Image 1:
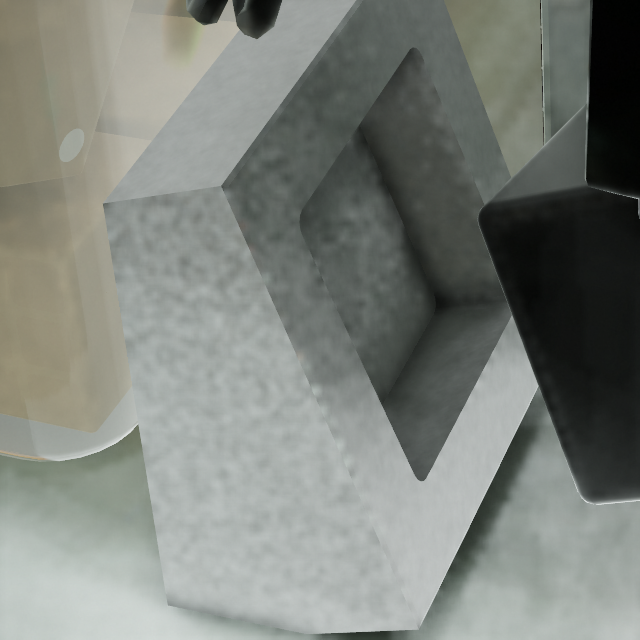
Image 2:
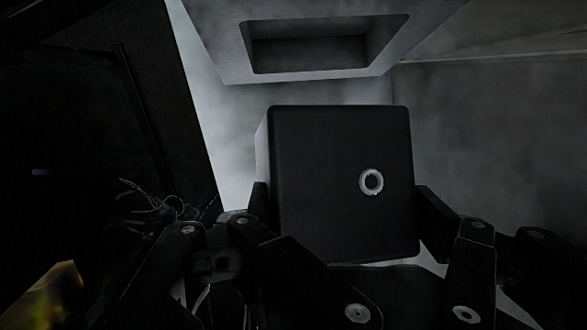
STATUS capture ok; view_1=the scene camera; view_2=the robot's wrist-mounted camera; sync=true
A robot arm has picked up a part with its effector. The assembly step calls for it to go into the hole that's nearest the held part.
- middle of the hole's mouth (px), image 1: [418, 260]
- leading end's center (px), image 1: [585, 293]
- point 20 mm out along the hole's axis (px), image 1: [498, 250]
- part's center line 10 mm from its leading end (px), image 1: [626, 286]
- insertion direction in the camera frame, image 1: [-0.86, 0.10, 0.49]
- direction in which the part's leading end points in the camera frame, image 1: [-0.84, 0.13, 0.53]
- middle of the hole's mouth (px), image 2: [317, 50]
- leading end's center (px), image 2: [321, 119]
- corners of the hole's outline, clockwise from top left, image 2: [238, 20], [419, 13], [366, 68], [249, 74]
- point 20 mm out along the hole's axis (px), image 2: [320, 86]
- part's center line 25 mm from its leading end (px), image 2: [324, 162]
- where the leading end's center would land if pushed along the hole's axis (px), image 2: [316, 59]
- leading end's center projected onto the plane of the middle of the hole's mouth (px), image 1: [442, 309]

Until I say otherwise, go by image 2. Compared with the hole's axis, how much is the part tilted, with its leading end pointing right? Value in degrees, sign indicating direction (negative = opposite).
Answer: 0.4

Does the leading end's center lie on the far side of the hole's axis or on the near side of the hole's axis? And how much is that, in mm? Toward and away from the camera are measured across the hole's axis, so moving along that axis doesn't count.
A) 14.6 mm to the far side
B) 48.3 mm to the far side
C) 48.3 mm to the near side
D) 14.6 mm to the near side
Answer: A

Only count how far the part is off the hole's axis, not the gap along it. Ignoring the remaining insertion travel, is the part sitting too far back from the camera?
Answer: Yes.

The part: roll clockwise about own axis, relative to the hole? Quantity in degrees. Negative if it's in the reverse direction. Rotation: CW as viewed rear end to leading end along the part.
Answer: 10.2

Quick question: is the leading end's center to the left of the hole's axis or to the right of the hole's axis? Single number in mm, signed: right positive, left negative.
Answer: -1.0

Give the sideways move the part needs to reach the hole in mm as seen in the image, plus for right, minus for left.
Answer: +1.0 mm

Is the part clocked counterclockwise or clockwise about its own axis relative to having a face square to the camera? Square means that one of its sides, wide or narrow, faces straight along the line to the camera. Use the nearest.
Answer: clockwise

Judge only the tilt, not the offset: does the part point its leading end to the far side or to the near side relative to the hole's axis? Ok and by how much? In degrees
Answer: 3.4° to the far side

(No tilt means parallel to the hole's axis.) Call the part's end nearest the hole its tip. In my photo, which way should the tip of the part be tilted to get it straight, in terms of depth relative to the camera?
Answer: Toward the camera

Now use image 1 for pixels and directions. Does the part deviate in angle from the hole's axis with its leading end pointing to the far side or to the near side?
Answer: far side

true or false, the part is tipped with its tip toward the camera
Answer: false
